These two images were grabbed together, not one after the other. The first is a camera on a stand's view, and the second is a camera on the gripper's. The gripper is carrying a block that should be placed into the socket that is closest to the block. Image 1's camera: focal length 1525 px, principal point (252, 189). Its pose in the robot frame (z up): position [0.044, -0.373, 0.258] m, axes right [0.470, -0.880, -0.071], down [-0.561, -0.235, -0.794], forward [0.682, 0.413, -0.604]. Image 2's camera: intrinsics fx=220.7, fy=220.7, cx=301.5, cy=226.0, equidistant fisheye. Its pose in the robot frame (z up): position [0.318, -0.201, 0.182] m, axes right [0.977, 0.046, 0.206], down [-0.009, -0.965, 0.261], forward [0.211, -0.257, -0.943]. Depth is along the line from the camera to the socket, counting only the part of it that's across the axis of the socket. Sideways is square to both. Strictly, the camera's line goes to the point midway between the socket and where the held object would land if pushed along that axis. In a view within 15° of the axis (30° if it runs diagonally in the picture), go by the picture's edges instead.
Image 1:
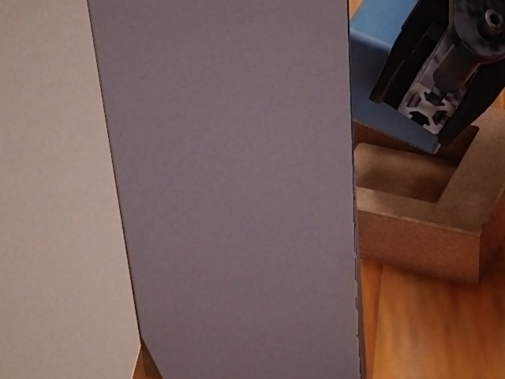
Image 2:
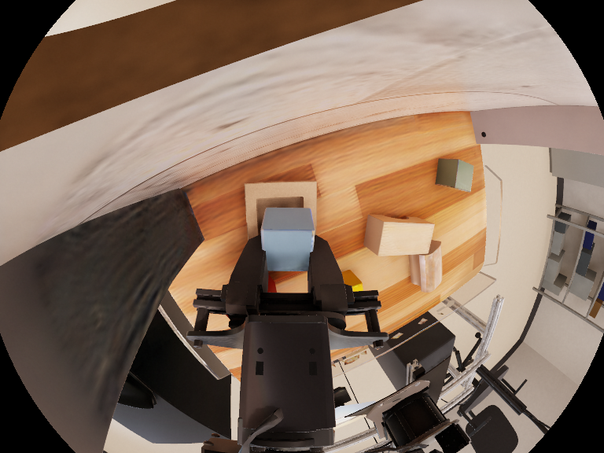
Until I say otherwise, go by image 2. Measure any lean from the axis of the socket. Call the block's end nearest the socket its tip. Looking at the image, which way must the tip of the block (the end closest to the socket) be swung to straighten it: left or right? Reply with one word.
left

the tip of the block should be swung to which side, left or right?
left

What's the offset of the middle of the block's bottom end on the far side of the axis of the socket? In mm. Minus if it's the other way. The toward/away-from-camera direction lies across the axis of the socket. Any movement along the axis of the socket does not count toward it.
2

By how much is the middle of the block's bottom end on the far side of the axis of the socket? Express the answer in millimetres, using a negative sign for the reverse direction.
2

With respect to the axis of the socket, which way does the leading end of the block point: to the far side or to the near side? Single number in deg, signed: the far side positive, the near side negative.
-9

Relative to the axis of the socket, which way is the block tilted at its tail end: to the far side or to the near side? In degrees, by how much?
9 deg to the far side

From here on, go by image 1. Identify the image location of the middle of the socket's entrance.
(395, 150)

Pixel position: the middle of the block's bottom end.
(402, 96)

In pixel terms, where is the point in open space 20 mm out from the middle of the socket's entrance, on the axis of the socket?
(394, 86)

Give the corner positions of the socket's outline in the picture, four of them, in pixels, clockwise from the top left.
(358, 102), (480, 126), (436, 203), (307, 175)

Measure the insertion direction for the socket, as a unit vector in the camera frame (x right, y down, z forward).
[0.07, 0.79, 0.60]

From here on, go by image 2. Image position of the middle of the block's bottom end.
(288, 226)

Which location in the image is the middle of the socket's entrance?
(280, 220)

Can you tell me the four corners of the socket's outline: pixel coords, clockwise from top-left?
(256, 198), (303, 196), (303, 240), (258, 244)

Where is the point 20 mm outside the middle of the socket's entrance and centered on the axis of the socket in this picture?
(284, 227)

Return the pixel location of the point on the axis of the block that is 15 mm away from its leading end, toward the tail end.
(287, 238)

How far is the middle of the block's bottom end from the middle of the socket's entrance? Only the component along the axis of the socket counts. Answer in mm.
15 mm

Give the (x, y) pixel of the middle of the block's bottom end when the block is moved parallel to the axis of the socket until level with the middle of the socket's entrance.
(285, 221)

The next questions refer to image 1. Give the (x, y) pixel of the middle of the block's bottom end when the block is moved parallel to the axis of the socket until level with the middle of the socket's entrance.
(403, 144)

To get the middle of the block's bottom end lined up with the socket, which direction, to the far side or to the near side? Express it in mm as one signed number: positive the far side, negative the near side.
-3

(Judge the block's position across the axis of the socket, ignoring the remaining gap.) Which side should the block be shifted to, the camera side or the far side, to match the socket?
The camera side, 3 mm.

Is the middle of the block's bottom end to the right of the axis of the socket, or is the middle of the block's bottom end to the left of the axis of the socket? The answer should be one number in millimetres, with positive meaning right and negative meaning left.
2

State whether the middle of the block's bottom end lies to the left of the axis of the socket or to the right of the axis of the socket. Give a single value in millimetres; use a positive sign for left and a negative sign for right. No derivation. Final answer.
-2
